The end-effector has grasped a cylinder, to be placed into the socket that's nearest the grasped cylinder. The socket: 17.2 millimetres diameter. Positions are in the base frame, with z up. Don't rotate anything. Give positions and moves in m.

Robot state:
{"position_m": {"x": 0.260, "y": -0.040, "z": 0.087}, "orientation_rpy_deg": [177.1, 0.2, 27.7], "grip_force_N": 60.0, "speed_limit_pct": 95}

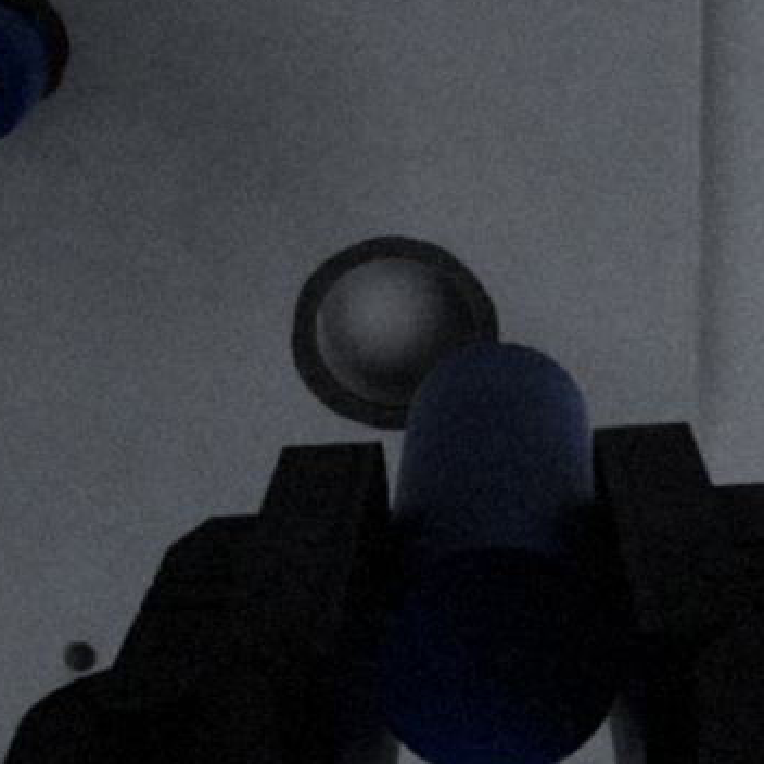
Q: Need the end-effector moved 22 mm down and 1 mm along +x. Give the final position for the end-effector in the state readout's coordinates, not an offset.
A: {"x": 0.261, "y": -0.040, "z": 0.065}
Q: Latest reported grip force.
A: 60.0 N
